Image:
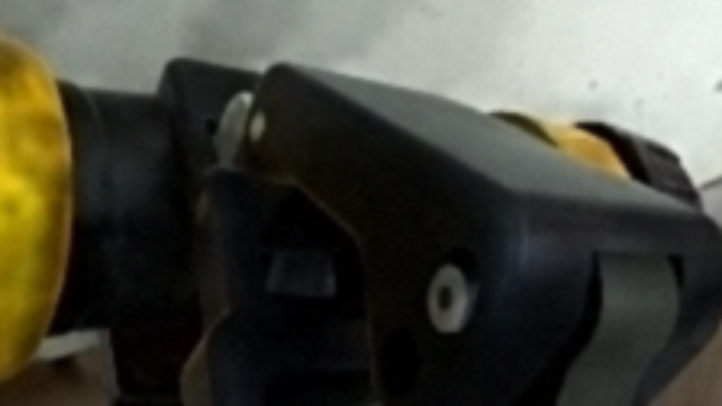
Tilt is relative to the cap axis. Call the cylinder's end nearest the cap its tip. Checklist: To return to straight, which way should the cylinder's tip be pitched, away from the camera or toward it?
The tip should be pitched 3° toward the camera.
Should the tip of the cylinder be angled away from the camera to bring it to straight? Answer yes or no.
no
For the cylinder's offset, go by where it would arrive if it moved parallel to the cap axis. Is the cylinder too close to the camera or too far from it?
Too close
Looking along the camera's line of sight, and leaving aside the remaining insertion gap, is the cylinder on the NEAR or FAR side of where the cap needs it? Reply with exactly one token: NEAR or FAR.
NEAR
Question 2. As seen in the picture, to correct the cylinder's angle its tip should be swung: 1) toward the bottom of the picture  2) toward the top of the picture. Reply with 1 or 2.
1
